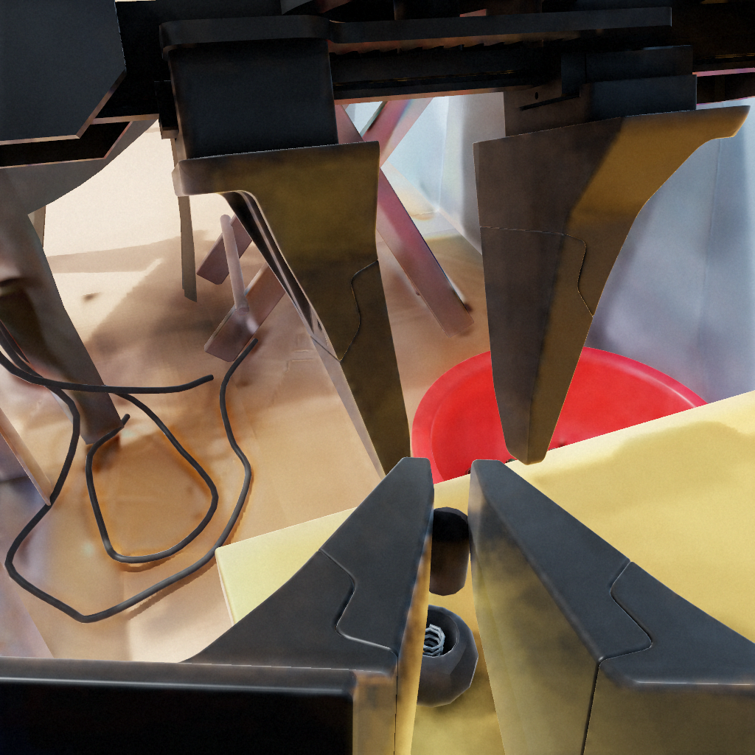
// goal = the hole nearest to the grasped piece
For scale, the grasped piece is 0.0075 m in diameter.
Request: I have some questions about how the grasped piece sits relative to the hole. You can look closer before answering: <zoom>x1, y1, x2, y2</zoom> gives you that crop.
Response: <zoom>310, 440, 540, 670</zoom>
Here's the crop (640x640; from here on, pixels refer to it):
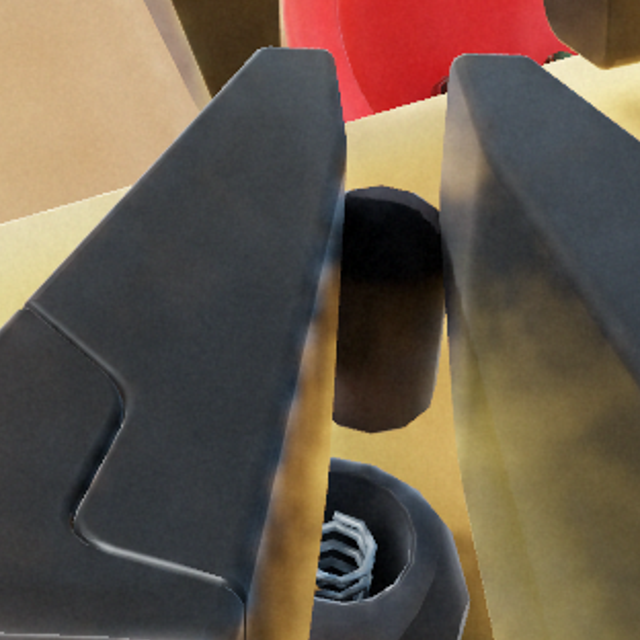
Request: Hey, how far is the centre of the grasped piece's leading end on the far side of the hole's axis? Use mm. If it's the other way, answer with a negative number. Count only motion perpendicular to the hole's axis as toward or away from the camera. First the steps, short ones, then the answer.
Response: Lower end at (368, 383), hole at (340, 535)
Gap along the axis ≈ 19.6 mm
Pushed straight in, it lands at (349, 570)
Its miss has a component of 33.2 px towards the camera
Scale that way ≈ 13.93 px/mm
Offset = 33.2 / 13.93 = 2.4 mm
=> -2.4
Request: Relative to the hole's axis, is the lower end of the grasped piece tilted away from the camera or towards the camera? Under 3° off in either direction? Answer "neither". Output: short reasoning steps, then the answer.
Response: If it were straight, the grasped piece would be seen about 36° from end-on
It's seen about 40° from end-on
Its upper end leans 40 - 36 = 4° away from the camera, so its lower end points towards the camera
=> towards
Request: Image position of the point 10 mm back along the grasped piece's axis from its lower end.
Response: (380, 263)
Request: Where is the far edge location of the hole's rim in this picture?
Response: (346, 474)
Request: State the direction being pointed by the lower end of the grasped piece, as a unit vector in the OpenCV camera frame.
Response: [-0.01, 0.82, 0.57]
